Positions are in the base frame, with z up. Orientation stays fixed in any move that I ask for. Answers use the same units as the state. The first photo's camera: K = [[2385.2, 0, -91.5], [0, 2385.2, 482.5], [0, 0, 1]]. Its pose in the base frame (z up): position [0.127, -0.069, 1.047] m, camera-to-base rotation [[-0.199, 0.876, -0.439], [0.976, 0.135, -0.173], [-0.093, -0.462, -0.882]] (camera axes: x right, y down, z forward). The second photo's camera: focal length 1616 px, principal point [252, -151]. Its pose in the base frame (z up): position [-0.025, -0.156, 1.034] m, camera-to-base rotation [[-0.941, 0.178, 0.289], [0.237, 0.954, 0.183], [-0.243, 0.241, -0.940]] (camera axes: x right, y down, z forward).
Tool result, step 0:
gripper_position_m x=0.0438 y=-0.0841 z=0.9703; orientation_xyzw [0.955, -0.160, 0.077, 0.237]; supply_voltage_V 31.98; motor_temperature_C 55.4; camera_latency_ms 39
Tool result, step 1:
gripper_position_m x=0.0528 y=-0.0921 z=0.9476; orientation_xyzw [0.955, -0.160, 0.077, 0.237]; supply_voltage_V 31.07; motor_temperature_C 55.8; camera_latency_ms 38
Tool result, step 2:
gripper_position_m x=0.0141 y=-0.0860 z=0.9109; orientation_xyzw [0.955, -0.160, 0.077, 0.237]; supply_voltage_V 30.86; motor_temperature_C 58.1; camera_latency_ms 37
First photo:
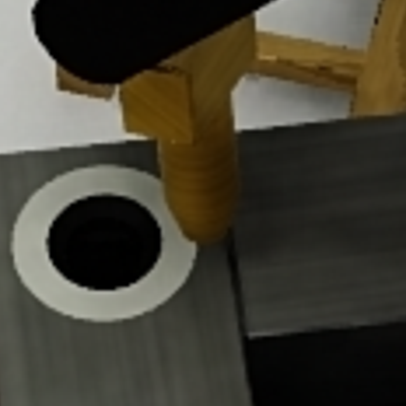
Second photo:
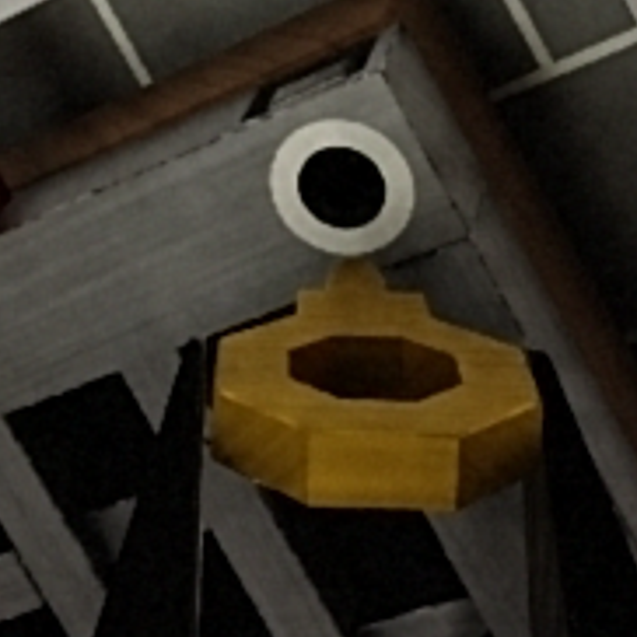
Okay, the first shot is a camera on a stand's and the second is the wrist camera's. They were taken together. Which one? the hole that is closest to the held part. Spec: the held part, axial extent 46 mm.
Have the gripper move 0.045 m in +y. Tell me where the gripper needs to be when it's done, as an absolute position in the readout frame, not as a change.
x=0.0141 y=-0.0410 z=0.9109
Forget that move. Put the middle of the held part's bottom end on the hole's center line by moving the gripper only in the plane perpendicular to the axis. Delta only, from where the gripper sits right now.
x=0.0000 y=-0.0082 z=0.0000
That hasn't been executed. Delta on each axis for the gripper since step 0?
x=-0.0297 y=-0.0019 z=-0.0594
